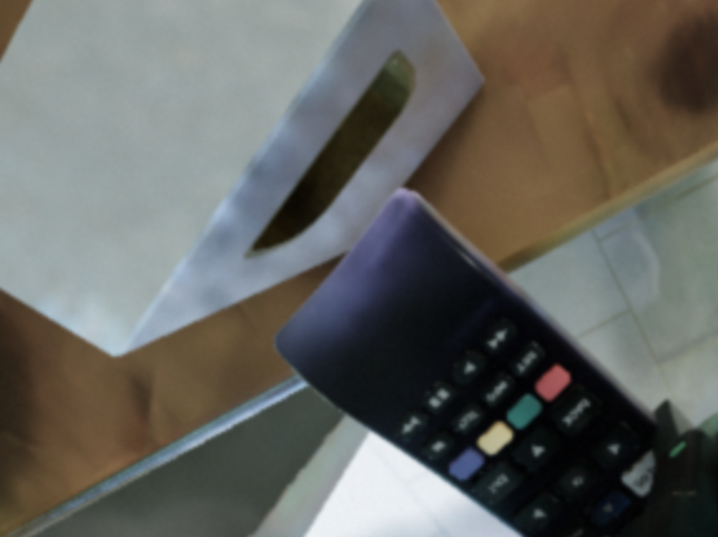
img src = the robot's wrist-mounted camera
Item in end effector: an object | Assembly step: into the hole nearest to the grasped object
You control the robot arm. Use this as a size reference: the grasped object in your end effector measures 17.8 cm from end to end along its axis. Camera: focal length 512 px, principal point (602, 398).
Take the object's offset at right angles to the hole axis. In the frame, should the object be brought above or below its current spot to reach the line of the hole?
Above

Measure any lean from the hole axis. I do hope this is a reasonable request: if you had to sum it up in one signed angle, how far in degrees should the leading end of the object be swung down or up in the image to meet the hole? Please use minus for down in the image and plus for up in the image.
-2°

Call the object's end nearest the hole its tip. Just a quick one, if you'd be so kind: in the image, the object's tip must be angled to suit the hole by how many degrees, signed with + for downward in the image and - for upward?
+2°
